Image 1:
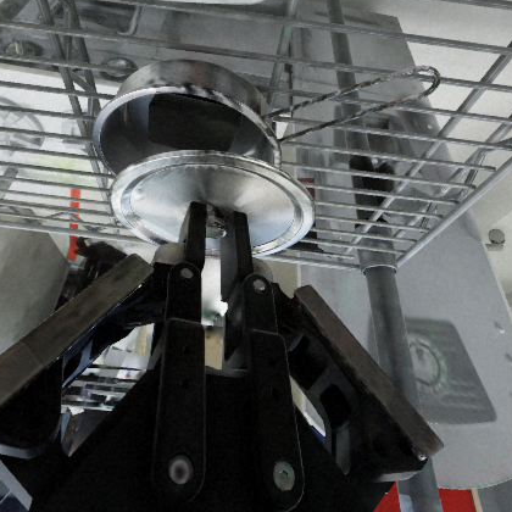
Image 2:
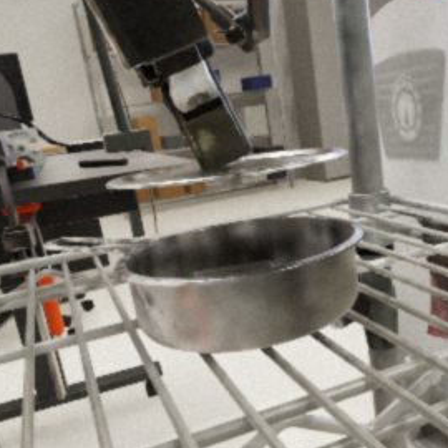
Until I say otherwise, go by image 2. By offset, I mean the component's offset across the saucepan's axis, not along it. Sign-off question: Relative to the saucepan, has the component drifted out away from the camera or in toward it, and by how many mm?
Out away from the camera, 17.7 mm
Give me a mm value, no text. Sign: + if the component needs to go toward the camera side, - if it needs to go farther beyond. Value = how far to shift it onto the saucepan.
17.7
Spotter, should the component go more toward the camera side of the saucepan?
Yes
